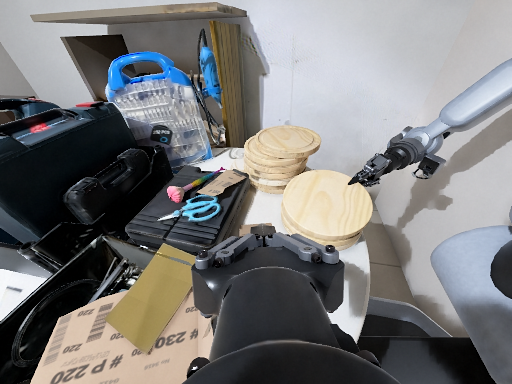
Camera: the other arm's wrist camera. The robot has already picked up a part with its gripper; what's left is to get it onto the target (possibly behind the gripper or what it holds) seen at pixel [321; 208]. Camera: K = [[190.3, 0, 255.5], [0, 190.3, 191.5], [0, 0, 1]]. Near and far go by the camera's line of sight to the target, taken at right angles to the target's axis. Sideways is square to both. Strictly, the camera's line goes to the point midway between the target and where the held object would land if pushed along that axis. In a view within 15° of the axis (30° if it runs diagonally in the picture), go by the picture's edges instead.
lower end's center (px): (324,202)
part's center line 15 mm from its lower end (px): (325,198)
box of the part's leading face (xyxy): [283, 174, 369, 240]
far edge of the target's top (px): (327,185)

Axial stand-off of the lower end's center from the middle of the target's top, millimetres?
Unclear at this size: roughly 0 to 41 mm. A closer look would settle it.
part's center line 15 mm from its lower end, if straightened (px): (325,198)
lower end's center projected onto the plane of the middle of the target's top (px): (322,208)

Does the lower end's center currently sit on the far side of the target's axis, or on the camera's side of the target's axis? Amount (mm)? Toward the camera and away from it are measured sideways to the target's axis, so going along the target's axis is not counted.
Can't tell exactly from this view: probably between 11 mm to the camera's side and 6 mm to the far side. A closer look or another angle would help.

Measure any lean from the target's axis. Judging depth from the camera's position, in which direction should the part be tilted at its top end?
Away from the camera's position
